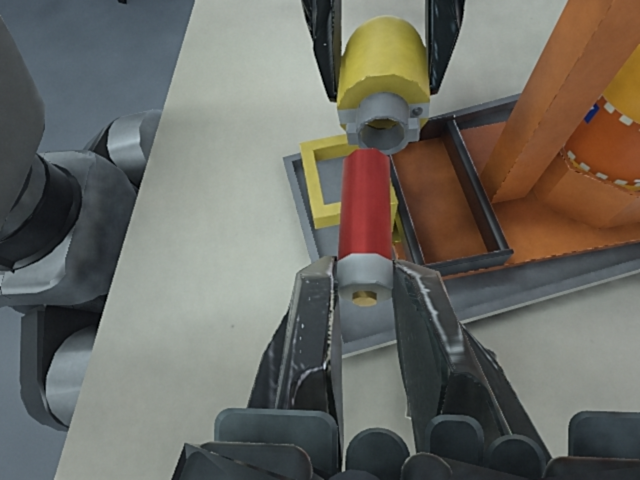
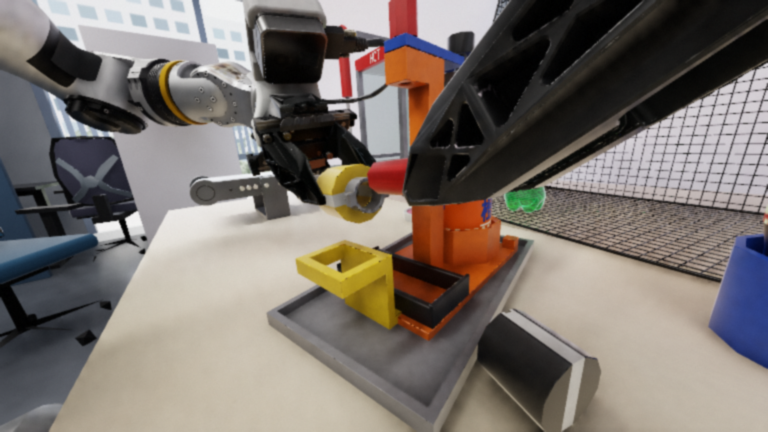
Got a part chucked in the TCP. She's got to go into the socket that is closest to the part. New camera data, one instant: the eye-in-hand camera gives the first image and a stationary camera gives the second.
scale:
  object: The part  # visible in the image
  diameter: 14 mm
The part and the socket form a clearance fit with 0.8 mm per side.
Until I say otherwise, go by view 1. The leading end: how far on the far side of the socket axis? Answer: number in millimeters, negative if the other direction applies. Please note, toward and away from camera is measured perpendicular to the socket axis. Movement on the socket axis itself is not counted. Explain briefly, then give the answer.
View 1: leading end at (366, 163), socket at (382, 137)
View 2: leading end at (380, 177), socket at (370, 195)
Let g be the gap along the axis, d the offset away from view 1's camera, and s the offset to the right in view 1
s ≈ -5.1 mm
In view 1 it looks 7.7 mm out along the axis: 0.7 g + 0.71 d + 0.02 s = 7.7
In view 2 it looks -8.6 mm across the axis (down is positive): 0.96 d - 0.27 s = -8.6
Solving: g = 21.7 mm, d = -10.4 mm
So: -10.4

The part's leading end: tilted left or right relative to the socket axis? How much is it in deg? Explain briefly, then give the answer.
Leading end at (366, 163)
30 mm back along its center line: (365, 246)
If it were straight, that would be at (363, 247)
The difference has a component of 2.1 px right
At about 3.71 px/mm, that's 2.1 / 3.71 = 0.6 mm
Its back end leans asin(0.6 / 30) = 1° that way, so its leading end points left
So: left, 1 degree

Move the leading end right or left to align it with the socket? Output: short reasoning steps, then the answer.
Leading end at (366, 163), socket at (382, 137)
Gap along the axis ≈ 21.5 mm
Pushed straight in, it lands at (368, 114)
Its miss has a component of 14.8 px left
Scale that way ≈ 2.88 px/mm
Offset = 14.8 / 2.88 = 5.1 mm
So: right
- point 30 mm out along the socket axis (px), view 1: (381, 205)
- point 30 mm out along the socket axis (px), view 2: (402, 198)
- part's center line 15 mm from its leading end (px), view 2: (399, 176)
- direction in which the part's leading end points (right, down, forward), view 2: [-0.55, -0.11, 0.83]
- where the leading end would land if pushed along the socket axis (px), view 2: (359, 177)
